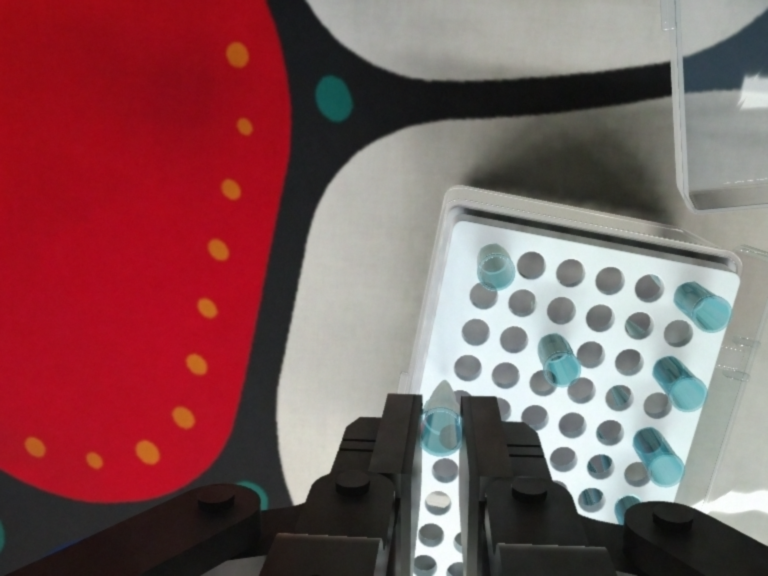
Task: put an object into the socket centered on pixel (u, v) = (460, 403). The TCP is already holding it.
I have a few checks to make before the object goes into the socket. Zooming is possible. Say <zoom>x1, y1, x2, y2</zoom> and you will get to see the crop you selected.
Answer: <zoom>380, 330, 520, 470</zoom>
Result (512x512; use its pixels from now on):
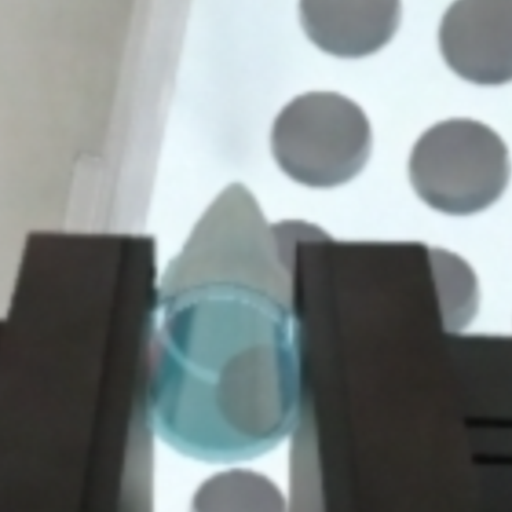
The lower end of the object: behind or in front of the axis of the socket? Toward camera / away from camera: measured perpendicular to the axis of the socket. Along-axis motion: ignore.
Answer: In front
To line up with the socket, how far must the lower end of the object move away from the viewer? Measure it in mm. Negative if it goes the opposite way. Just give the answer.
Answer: 7.1
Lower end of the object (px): (236, 191)
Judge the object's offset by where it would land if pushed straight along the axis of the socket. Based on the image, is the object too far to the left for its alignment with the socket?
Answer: Yes
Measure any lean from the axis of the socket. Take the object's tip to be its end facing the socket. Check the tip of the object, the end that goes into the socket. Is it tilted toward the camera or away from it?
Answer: Away from it
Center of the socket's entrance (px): (293, 267)
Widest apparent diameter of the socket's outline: 99 px
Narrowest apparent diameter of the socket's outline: 92 px
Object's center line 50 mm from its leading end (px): (227, 303)
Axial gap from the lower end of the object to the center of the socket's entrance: 2.5 mm
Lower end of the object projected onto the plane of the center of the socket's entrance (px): (236, 180)
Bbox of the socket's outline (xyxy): [244, 220, 342, 313]
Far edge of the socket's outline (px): (294, 313)
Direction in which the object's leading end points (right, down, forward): [0.09, -0.01, 1.00]
